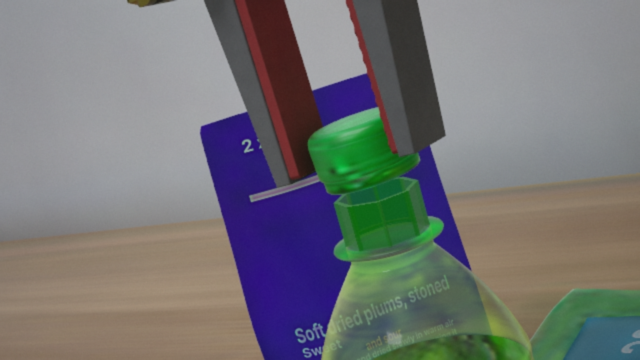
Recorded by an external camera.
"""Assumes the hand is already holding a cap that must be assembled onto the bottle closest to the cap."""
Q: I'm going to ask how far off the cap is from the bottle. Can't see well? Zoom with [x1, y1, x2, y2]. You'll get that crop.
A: [300, 60, 460, 220]
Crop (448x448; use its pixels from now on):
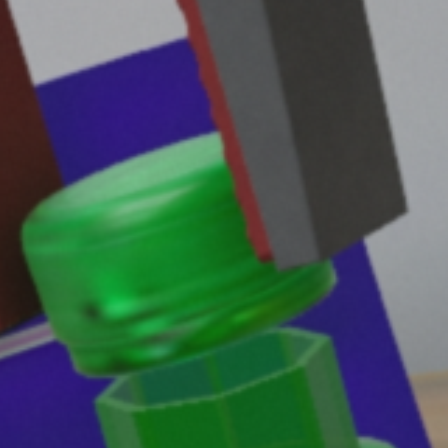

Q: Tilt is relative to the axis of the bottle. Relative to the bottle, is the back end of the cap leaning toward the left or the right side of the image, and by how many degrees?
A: Toward the left side, 4 degrees

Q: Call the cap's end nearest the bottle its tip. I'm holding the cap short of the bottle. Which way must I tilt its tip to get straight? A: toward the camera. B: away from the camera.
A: B

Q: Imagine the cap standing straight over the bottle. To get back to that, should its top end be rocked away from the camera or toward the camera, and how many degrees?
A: Toward the camera, 2 degrees.

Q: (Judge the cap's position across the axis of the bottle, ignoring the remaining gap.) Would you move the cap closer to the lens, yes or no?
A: Yes

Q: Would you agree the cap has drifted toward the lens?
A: No
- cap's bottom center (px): (206, 326)
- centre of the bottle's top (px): (212, 368)
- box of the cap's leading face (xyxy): [76, 275, 337, 379]
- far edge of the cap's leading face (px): (200, 301)
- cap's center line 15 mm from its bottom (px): (158, 188)
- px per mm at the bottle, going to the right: 9.9
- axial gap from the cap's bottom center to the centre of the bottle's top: 3.5 mm
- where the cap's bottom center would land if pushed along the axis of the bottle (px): (215, 358)
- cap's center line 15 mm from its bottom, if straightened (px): (168, 186)
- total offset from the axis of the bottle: 3.6 mm
